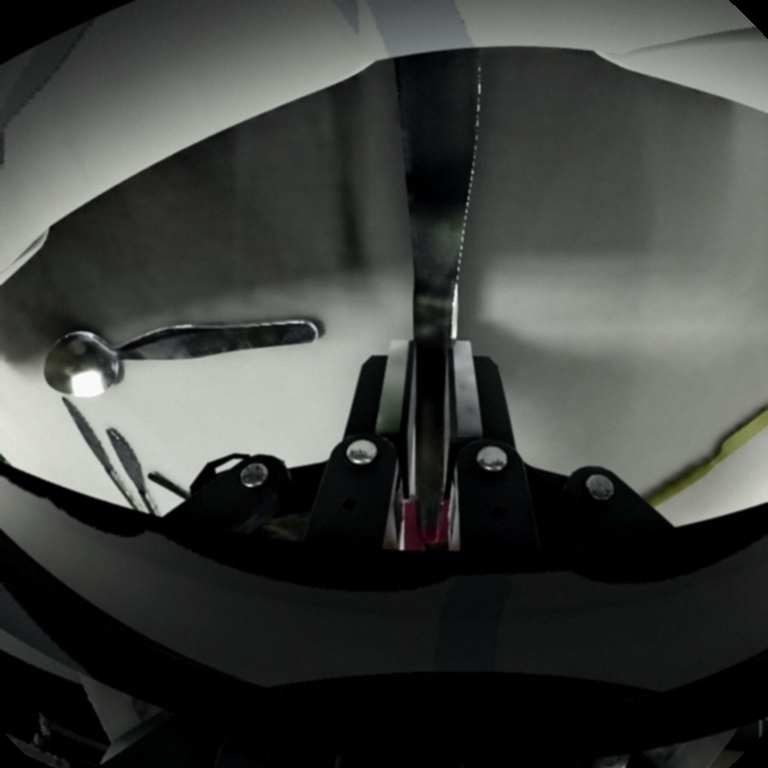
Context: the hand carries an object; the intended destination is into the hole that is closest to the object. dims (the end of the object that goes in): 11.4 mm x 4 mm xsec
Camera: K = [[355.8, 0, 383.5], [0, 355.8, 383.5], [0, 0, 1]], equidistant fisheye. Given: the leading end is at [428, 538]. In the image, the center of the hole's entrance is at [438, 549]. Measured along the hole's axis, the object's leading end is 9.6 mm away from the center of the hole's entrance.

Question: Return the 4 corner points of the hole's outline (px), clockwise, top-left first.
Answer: [422, 543], [454, 540], [455, 556], [422, 559]

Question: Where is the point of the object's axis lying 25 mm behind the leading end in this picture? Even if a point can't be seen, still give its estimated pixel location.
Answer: [430, 510]

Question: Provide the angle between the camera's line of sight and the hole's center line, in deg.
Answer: 22

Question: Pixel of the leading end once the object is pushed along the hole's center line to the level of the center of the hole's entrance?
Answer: [430, 545]

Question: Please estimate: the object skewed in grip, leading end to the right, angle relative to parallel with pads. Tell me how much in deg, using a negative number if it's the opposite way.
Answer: 0

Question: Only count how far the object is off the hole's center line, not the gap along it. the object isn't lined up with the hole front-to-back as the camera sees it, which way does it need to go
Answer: forward, toward the camera

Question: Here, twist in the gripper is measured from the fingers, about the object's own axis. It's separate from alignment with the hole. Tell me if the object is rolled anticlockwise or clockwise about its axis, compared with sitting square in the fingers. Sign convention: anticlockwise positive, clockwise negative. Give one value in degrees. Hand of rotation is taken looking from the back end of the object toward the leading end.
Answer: -19

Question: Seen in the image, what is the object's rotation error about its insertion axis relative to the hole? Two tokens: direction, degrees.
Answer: clockwise 23

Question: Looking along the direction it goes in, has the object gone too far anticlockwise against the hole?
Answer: No

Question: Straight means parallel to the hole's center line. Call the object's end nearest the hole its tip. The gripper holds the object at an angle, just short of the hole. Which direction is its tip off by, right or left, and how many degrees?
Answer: Left, 9 degrees

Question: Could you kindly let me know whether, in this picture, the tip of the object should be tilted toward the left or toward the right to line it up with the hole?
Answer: The tip should be tilted toward the right.

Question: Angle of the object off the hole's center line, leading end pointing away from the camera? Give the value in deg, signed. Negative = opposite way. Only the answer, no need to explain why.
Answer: -3

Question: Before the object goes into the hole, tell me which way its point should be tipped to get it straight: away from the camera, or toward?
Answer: Away

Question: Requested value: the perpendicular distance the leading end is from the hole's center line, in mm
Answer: 5
